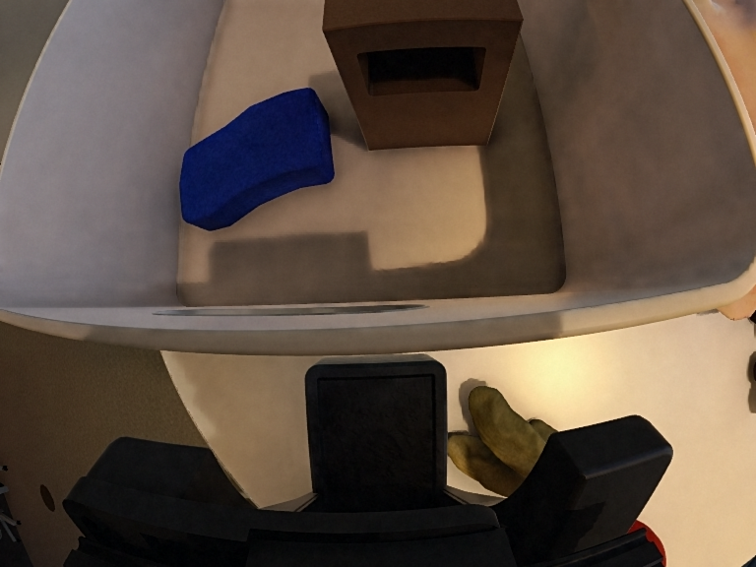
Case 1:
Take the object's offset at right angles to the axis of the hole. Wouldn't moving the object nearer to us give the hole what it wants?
Yes

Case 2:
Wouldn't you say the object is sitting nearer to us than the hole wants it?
No

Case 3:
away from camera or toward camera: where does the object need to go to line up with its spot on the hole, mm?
toward camera, 1.7 mm

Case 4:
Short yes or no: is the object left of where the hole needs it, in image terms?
Yes
